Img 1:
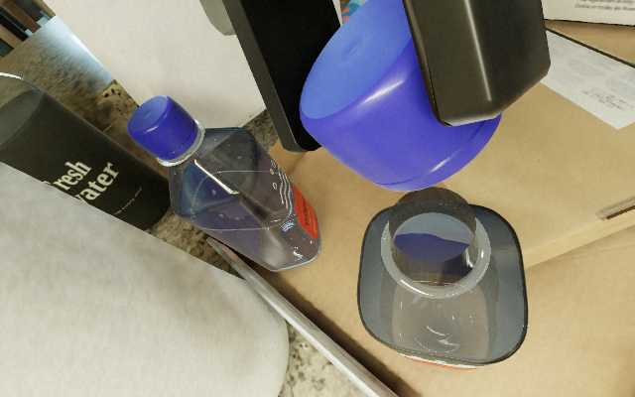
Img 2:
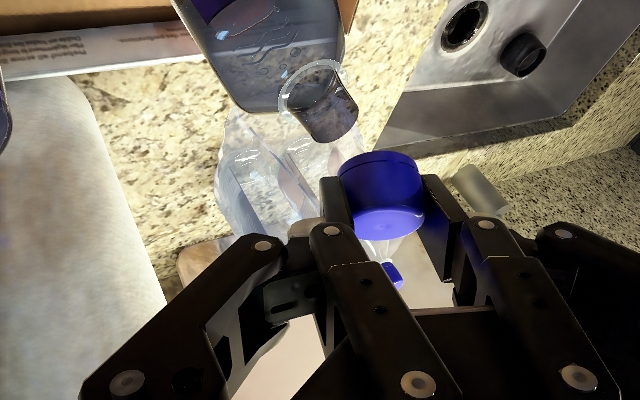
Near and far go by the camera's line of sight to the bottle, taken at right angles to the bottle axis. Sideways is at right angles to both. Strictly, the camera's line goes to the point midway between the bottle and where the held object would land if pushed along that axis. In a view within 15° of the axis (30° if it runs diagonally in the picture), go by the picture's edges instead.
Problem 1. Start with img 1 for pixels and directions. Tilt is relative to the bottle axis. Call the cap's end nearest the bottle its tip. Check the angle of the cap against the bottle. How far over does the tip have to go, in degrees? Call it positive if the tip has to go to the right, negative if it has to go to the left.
-27°

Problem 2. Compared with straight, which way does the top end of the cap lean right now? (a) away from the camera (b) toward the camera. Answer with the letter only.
a

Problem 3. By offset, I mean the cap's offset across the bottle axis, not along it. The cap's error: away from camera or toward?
Away from the camera.
